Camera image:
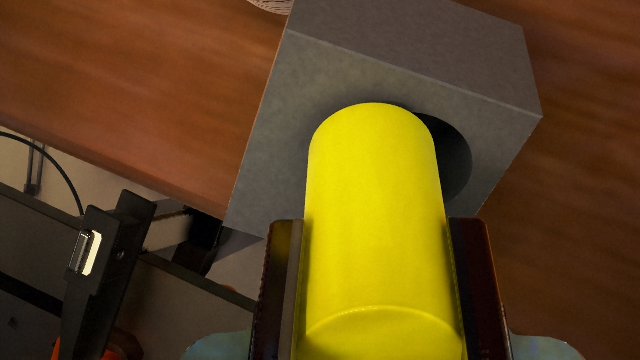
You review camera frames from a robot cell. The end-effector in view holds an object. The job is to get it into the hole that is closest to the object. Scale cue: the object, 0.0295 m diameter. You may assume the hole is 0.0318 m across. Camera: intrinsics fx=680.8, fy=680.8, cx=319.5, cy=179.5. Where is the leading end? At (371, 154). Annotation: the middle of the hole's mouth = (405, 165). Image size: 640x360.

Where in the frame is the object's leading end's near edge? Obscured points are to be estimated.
(372, 101)
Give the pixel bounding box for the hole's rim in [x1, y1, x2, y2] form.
[341, 112, 472, 212]
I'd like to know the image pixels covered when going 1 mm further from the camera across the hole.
3.2
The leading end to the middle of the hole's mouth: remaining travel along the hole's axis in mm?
3.6 mm
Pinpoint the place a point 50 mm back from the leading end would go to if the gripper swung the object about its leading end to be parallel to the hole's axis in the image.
(357, 327)
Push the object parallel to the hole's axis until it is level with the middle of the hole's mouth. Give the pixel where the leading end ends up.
(372, 144)
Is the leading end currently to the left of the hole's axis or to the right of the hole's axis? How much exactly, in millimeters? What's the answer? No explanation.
left, 8.4 mm
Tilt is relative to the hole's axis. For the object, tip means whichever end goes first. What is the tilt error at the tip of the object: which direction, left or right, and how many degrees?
Left, 5°
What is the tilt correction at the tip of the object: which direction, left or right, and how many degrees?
Right, 5°
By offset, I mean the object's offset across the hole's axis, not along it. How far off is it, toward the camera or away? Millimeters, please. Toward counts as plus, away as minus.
+5.9 mm
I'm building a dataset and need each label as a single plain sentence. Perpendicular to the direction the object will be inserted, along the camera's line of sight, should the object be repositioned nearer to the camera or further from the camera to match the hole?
It should be repositioned further from the camera.
